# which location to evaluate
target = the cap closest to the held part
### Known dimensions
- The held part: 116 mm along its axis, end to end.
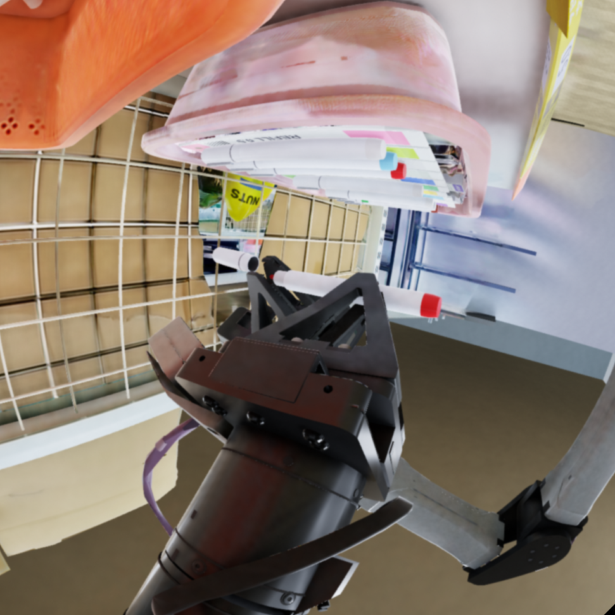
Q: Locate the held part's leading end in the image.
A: (270, 276)

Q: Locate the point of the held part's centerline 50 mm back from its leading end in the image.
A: (330, 287)

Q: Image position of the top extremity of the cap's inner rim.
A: (255, 256)

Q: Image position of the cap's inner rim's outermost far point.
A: (258, 265)

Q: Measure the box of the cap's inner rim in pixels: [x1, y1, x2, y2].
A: [247, 256, 258, 271]

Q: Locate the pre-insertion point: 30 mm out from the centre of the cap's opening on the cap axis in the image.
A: (284, 272)

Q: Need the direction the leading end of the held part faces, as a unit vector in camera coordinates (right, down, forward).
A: [-0.78, -0.16, 0.61]

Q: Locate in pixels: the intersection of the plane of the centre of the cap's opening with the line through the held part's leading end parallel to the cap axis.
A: (249, 270)

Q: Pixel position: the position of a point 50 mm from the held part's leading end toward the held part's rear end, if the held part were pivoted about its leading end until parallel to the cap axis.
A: (331, 294)

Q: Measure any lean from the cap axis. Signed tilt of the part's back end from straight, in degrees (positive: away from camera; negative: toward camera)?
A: -4°

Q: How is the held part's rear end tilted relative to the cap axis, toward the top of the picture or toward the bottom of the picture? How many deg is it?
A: Up, 5 degrees

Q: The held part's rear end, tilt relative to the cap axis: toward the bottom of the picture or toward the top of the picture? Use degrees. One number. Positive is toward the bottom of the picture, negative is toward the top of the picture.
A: -5

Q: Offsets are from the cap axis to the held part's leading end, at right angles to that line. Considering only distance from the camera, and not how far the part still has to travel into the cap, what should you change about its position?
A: Move it farther from the camera

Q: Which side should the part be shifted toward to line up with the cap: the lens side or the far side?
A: the far side
